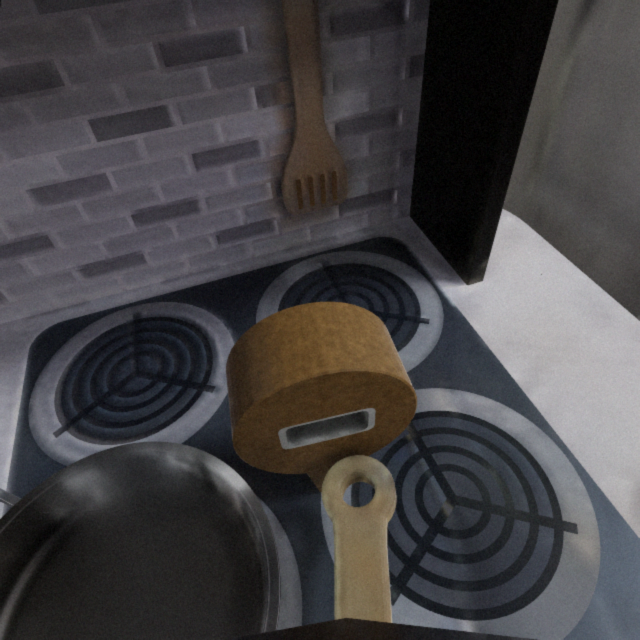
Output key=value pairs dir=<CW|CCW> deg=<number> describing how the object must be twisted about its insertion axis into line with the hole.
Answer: dir=CW deg=7
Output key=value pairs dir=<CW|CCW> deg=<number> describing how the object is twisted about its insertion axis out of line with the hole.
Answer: dir=CCW deg=7
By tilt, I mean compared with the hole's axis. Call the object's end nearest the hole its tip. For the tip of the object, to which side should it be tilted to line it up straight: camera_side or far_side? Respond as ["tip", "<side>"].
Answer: ["tip", "camera_side"]
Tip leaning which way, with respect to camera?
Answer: Away from the camera.
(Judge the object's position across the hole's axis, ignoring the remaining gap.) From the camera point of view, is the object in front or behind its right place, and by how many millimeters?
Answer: Behind, 22.0 mm
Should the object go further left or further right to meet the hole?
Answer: left
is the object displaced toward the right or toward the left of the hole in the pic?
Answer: toward the right
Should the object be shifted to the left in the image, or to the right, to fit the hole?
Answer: It should be shifted to the left.
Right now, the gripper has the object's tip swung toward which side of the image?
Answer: Right
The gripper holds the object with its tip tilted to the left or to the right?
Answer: The tip is tilted to the right.
